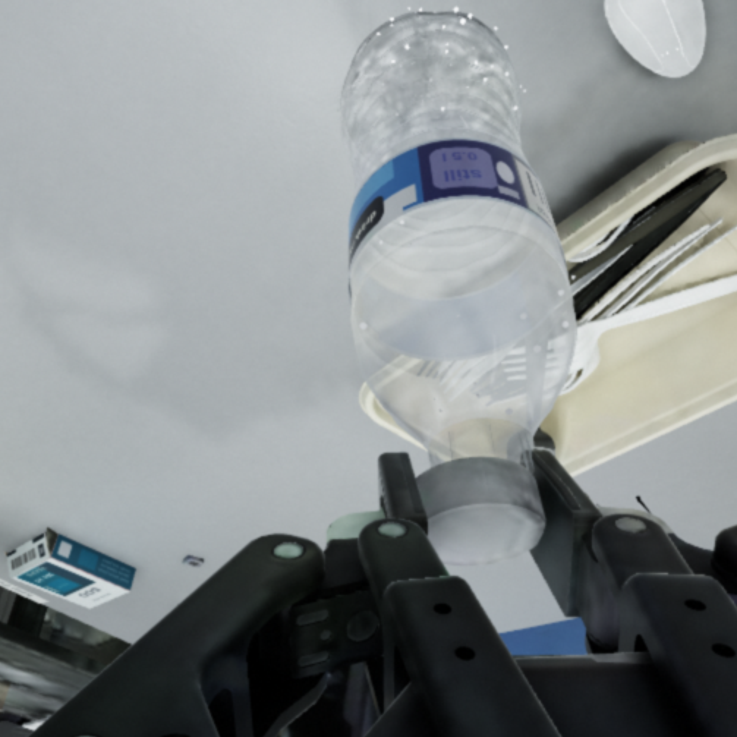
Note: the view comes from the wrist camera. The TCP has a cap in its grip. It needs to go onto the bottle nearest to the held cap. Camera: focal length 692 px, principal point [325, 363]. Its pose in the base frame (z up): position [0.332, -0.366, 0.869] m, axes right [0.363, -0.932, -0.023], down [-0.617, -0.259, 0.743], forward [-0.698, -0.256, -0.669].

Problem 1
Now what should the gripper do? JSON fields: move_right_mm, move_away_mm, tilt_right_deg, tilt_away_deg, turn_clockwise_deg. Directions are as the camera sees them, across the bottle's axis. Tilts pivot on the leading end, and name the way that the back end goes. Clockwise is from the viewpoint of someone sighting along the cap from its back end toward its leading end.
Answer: {"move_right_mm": 3.6, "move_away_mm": -0.2, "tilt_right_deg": -2, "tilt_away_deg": -1, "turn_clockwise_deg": 0}

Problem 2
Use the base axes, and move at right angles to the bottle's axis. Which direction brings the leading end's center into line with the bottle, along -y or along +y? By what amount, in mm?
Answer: 2.9 mm -y

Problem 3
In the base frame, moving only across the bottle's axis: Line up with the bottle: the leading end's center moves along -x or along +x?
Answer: +x

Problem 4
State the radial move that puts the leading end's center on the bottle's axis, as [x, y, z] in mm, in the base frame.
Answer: [2.2, -2.9, 0.0]

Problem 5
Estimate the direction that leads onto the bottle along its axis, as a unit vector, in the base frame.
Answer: [0.00, 0.00, -1.00]
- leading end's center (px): [469, 490]
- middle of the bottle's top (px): [484, 481]
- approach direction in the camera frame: [0.02, -0.74, 0.67]
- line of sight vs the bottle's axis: 58.3°
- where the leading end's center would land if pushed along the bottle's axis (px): [469, 483]
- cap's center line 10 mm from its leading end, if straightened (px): [475, 529]
